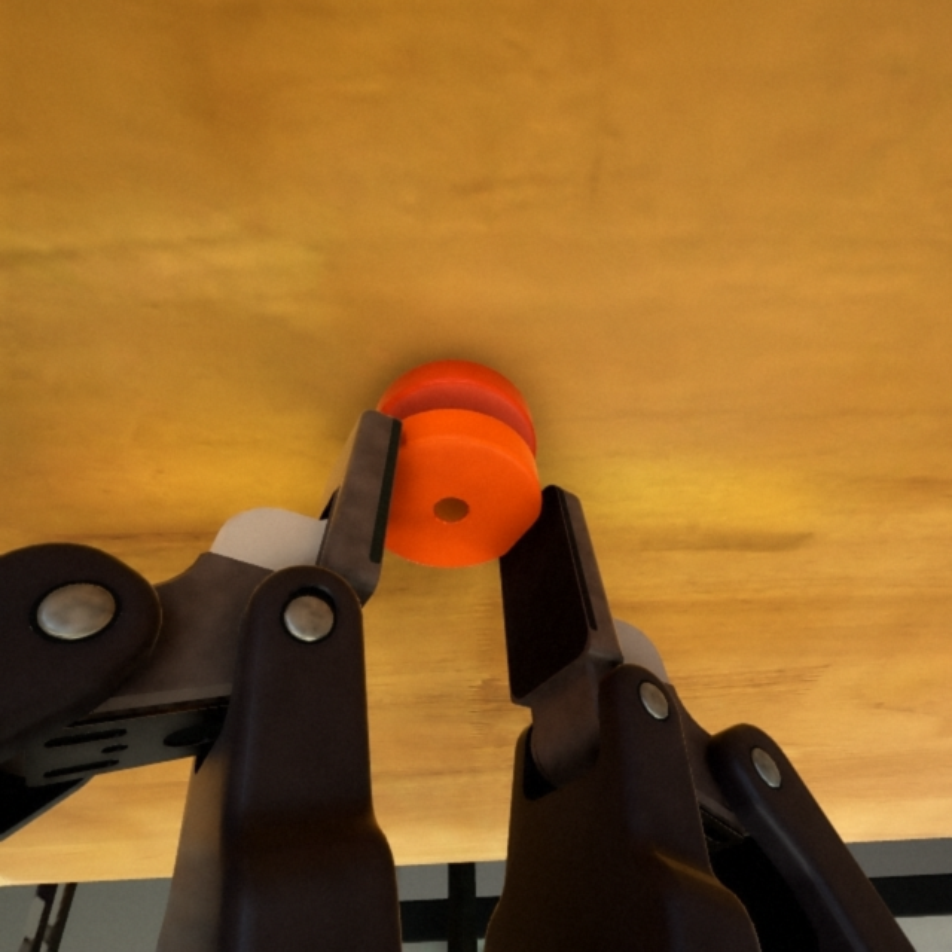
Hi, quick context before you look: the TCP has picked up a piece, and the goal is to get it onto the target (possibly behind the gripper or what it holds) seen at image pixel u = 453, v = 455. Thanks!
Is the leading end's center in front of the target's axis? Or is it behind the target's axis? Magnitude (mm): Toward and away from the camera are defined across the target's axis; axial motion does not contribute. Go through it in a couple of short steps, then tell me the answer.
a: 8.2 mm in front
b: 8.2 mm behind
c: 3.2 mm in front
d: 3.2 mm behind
Leading end at [451, 479], target at [453, 455]
Gap along the axis ≈ 4.3 mm
Pushed straight on, it lands at [451, 467]
Its miss has a component of 11.7 px away from the viewer
Scale that way ≈ 3.69 px/mm
Offset = 11.7 / 3.69 = 3.2 mm
Answer: d

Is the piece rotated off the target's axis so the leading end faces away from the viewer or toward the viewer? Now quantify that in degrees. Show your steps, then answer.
If it were straight, the piece would be seen about 38° from end-on
It's seen about 41° from end-on
Its rear end leans 41 - 38 = 3° away from the viewer, so its leading end points toward the viewer
Answer: toward, 3 degrees

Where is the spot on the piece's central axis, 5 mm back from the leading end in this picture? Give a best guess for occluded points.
[451, 495]

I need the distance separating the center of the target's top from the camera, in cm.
10.5 cm

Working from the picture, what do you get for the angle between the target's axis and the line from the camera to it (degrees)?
35 degrees

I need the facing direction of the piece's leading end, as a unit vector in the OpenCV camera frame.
[-0.03, -0.65, 0.76]
